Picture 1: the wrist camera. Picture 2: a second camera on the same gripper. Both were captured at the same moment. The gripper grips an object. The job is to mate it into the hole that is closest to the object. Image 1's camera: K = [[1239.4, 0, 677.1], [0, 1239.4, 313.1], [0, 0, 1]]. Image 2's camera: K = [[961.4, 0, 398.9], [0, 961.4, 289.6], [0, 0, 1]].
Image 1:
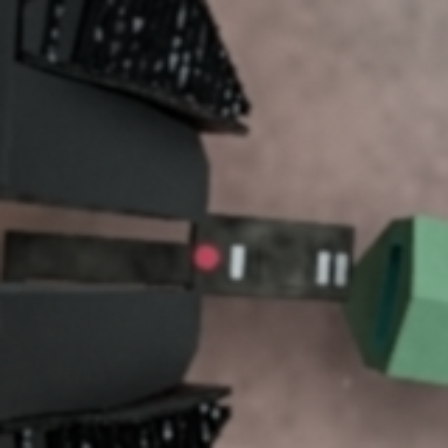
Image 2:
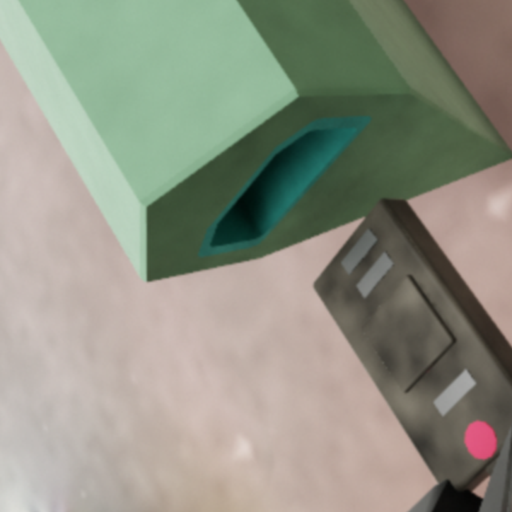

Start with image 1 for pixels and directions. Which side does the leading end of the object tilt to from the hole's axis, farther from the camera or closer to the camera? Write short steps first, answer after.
If it were straight, the object would be seen about 78° from end-on
It's seen about 70° from end-on
Its back end leans 78 - 70 = 8° closer to the camera, so its leading end points farther from the camera
Answer: Farther

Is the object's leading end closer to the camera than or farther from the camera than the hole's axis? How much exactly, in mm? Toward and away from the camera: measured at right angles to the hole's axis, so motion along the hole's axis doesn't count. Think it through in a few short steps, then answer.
Image 1: leading end at (349, 263), hole at (389, 293)
Image 2: leading end at (356, 241), hole at (276, 189)
Let g be the gap along the axis, d the offset away from image 1's camera, and s the offset downward in image 1
s ≈ -3.7 mm
In image 1 it looks 7.3 mm out along the axis: 0.97 g + 0.24 d = 7.3
In image 2 it looks 3.9 mm across the axis (right is positive): 0.6 d + 0.8 s = 3.9
Solving: g = 4.7 mm, d = 11.4 mm
Answer: 11.4 mm farther

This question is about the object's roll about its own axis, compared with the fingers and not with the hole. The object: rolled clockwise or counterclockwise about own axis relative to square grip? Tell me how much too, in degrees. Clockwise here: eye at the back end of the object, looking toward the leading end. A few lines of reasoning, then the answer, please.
Across its leading end, its midline runs from (346, 301) to (352, 225)
Square in the fingers, that would run from (347, 302) to (352, 225)
So it's rolled about 2° clockwise
Answer: 2° clockwise

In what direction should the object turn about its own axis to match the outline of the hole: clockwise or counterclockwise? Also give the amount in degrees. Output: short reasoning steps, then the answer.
Across its leading end, its midline runs from (346, 301) to (352, 225)
Matched to the hole, that would run from (347, 302) to (352, 225)
So it's rolled about 2° clockwise
Answer: 2° counterclockwise
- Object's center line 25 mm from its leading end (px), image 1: (196, 252)
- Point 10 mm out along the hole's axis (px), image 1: (327, 282)
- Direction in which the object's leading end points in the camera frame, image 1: [0.82, 0.05, 0.58]
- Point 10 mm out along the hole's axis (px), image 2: (334, 281)
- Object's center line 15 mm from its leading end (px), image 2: (436, 360)
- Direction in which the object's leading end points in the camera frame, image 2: [-0.52, -0.76, 0.39]
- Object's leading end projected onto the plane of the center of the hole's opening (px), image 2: (331, 204)
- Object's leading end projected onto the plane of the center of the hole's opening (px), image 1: (377, 268)

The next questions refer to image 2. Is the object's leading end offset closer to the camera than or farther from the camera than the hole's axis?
Farther

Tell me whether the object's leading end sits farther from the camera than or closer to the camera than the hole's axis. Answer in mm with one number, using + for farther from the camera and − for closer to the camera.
11.4
